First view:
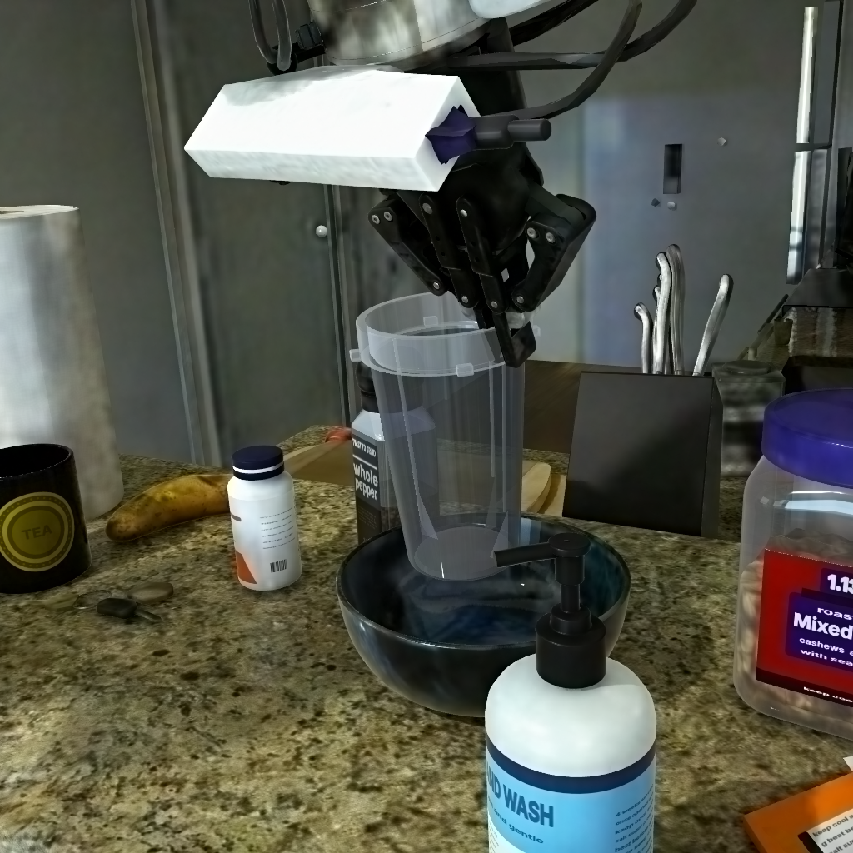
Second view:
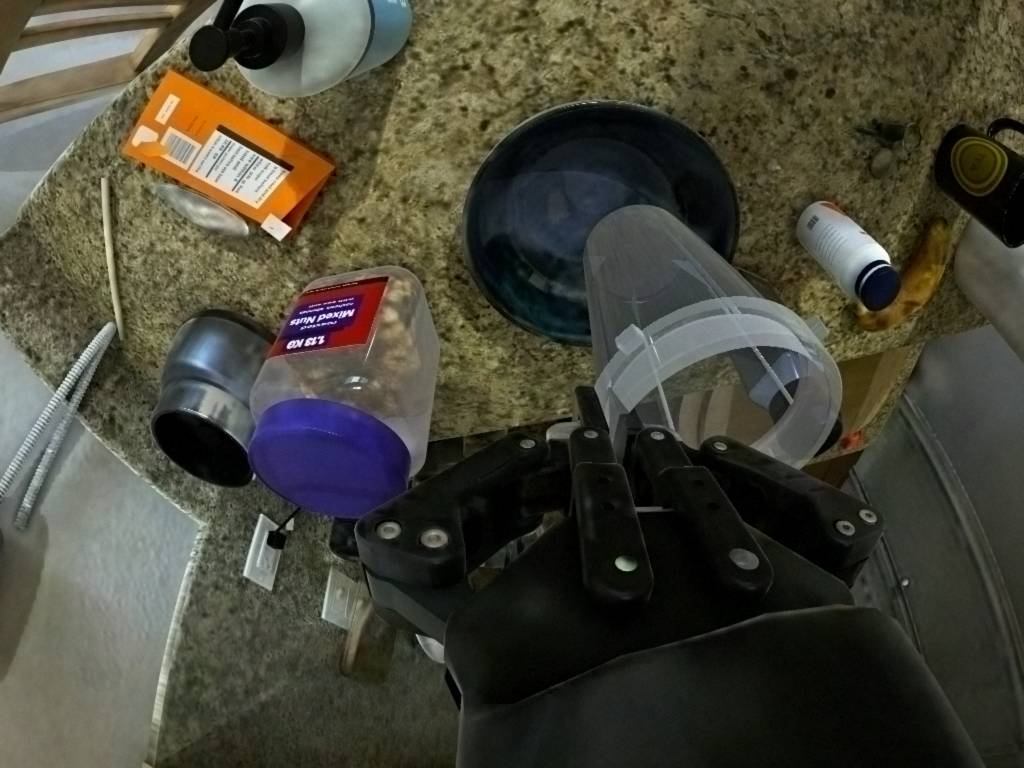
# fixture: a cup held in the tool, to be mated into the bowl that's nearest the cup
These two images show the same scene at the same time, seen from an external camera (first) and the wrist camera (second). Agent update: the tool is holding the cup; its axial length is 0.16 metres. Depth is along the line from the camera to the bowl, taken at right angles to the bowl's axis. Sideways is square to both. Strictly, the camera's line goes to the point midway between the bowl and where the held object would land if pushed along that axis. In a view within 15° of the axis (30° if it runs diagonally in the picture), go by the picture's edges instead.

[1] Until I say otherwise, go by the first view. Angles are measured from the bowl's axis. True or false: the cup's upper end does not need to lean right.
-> false

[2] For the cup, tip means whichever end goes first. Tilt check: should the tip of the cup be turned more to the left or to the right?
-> left

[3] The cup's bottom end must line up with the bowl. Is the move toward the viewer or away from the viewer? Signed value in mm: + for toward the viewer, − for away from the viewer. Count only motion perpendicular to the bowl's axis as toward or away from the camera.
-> +18.2

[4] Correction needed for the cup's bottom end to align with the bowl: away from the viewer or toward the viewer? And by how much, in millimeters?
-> Toward, 18.2 mm

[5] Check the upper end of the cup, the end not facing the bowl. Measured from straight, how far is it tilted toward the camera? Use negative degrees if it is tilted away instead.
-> 4°

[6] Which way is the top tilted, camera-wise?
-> Toward the camera.

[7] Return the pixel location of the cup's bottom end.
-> (463, 553)

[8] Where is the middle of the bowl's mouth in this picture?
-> (480, 570)

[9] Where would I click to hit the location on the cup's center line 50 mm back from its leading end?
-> (458, 483)

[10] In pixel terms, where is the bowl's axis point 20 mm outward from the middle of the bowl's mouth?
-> (479, 541)

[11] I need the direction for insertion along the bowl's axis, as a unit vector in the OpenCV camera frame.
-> [0.05, 0.95, 0.31]

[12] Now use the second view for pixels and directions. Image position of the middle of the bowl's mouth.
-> (608, 241)

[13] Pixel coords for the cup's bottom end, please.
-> (637, 255)

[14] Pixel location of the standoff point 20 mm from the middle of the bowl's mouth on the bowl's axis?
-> (614, 256)

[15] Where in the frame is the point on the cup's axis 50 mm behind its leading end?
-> (657, 293)

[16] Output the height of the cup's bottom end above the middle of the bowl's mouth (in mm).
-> 3.8 mm

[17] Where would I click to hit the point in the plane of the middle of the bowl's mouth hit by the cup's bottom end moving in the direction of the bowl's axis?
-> (635, 252)

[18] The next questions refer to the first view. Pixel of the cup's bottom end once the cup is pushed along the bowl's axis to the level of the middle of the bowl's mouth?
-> (464, 558)
